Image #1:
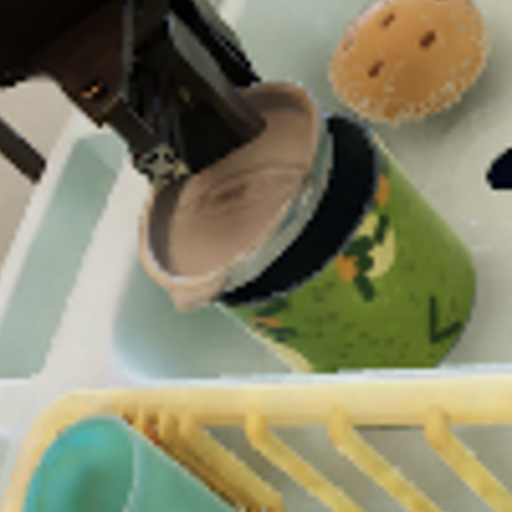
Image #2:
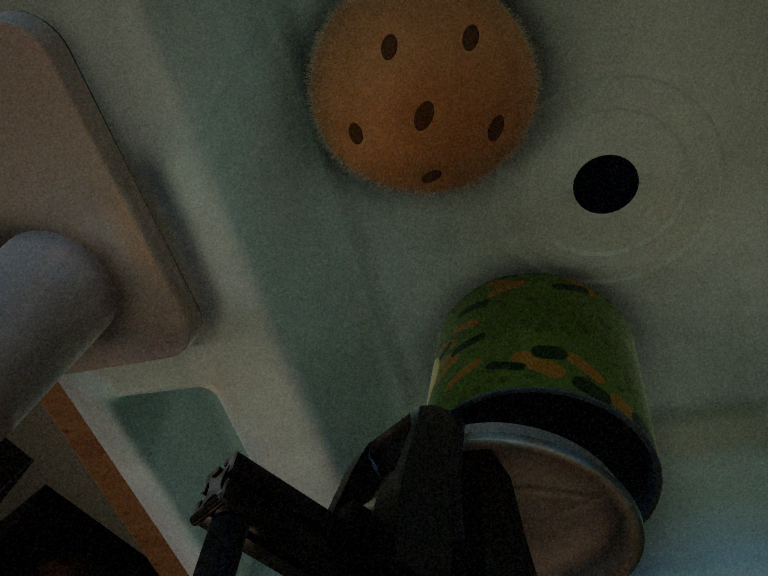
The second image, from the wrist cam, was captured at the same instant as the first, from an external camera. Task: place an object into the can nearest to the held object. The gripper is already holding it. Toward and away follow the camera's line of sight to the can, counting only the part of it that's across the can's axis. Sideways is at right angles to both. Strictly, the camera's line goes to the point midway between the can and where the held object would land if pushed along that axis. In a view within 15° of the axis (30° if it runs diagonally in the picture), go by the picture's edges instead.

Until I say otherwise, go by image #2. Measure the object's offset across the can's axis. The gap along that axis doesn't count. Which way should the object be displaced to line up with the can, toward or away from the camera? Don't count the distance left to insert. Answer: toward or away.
toward
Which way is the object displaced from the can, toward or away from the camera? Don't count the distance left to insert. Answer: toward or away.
away
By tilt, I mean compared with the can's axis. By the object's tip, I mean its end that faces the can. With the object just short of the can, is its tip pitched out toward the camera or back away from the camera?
Out toward the camera
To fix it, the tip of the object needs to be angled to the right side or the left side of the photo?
It needs to be angled to the left side.
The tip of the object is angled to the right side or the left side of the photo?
It is angled to the right side.
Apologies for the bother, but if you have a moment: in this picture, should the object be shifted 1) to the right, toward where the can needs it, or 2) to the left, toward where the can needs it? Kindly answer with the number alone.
1
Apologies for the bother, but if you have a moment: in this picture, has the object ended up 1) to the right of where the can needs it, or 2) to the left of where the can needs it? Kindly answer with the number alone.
2
